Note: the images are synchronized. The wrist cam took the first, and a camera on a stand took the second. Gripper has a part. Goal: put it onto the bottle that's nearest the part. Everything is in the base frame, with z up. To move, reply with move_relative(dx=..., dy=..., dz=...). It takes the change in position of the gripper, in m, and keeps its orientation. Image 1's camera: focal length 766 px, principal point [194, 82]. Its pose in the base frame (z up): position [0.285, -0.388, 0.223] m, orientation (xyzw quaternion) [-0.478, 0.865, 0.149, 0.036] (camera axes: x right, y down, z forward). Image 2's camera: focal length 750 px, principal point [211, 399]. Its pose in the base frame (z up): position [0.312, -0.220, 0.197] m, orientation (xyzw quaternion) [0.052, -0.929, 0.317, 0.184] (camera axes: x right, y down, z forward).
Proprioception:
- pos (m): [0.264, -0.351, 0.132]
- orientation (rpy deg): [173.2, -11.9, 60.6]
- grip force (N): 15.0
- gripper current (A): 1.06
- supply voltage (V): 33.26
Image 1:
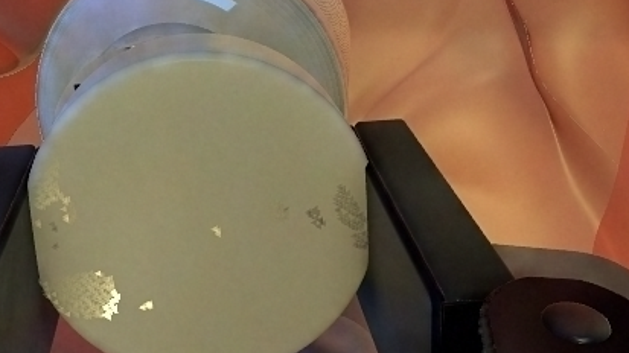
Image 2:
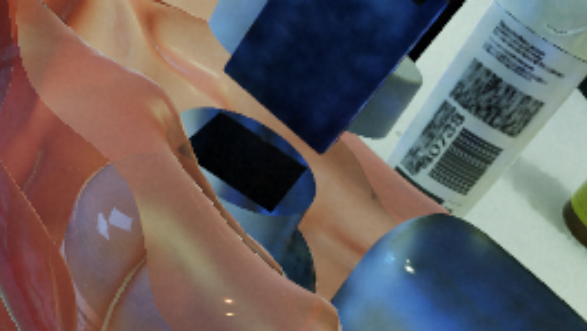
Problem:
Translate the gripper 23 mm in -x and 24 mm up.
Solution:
move_relative(dx=-0.023, dy=0.000, dz=0.024)

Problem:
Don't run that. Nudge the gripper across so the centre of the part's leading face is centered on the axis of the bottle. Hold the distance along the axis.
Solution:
move_relative(dx=0.005, dy=0.009, dz=0.000)
